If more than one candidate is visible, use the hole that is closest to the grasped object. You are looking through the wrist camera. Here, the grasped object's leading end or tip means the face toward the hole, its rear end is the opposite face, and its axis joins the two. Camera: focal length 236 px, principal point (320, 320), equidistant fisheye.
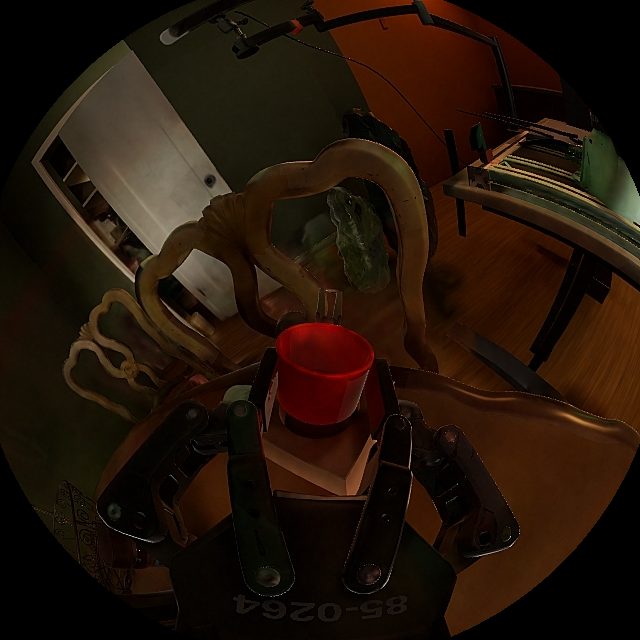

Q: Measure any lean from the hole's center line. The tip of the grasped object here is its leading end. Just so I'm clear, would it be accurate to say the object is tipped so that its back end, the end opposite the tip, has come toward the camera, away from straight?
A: No
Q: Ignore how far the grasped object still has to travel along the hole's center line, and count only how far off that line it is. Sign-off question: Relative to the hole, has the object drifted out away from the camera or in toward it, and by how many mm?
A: Out away from the camera, 1 mm
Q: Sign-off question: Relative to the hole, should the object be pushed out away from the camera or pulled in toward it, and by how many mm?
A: In toward the camera, 1 mm
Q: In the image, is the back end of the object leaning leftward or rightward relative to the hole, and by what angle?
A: Rightward, 14.4°
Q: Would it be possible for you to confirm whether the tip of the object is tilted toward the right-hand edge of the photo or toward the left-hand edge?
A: It is tilted toward the left-hand edge.
